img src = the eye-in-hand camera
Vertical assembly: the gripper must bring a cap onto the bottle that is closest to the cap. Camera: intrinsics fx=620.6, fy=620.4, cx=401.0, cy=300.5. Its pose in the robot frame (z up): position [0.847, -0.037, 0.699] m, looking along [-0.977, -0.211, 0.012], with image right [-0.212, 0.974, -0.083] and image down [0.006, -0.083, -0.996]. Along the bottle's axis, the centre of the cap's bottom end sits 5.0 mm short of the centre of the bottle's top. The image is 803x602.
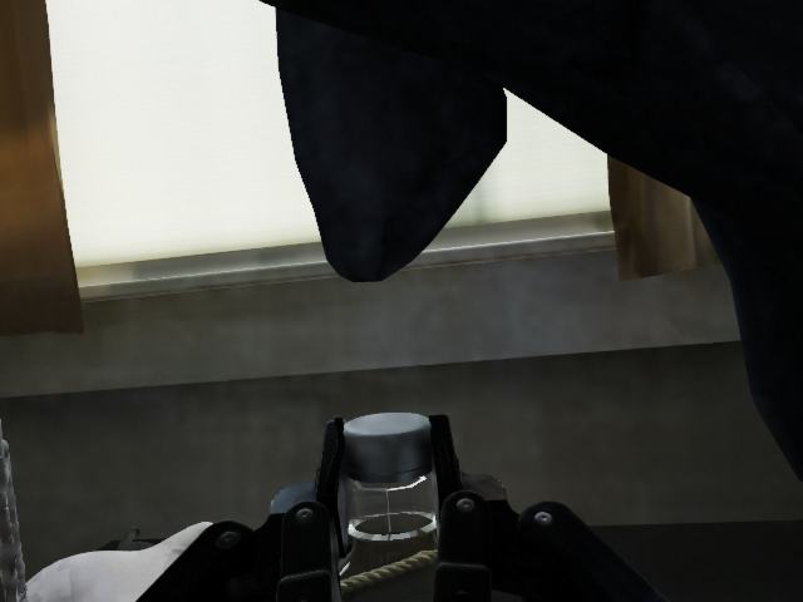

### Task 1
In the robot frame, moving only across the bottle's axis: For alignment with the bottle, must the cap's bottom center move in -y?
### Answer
Yes

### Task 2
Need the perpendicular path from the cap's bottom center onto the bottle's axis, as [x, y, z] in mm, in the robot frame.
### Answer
[-3.3, -1.2, 0.0]

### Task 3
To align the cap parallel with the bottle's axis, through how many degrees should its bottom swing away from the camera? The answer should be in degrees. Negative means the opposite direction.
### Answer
-4.5

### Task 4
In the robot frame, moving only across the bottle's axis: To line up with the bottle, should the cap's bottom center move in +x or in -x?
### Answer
-x

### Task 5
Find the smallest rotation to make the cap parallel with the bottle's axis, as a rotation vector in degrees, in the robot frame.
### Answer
[2, -4, 0]
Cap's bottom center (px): (389, 467)
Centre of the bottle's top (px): (389, 480)
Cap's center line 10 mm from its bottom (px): (387, 435)
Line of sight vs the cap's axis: 71.3 degrees
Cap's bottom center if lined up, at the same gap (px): (388, 464)
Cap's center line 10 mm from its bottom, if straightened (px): (387, 435)
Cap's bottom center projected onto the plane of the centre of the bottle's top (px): (391, 483)
